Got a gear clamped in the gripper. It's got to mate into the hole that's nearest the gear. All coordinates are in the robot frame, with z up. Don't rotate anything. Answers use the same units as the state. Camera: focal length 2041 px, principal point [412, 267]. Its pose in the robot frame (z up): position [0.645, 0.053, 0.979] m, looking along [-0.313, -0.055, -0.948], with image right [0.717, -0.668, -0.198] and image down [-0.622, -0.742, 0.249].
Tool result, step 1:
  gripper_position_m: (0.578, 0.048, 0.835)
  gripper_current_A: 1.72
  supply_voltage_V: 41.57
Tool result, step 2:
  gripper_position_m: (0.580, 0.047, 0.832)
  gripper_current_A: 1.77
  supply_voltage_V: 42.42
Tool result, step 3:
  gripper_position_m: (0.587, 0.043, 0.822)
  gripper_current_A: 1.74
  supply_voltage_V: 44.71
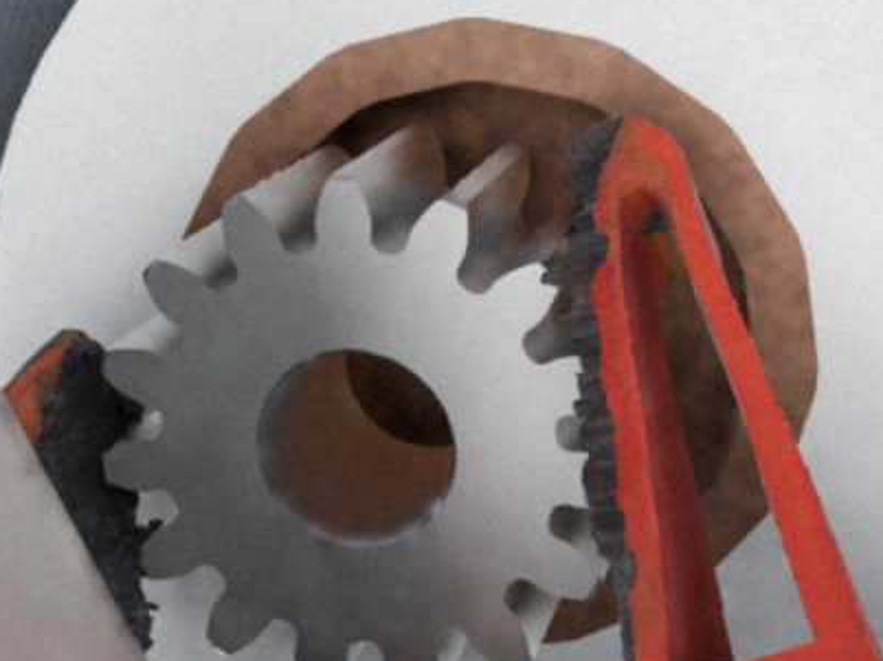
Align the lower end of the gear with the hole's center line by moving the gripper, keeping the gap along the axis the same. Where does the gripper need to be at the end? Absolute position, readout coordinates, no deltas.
(0.590, 0.040, 0.822)
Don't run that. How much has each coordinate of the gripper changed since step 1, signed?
(0.009, -0.005, -0.013)
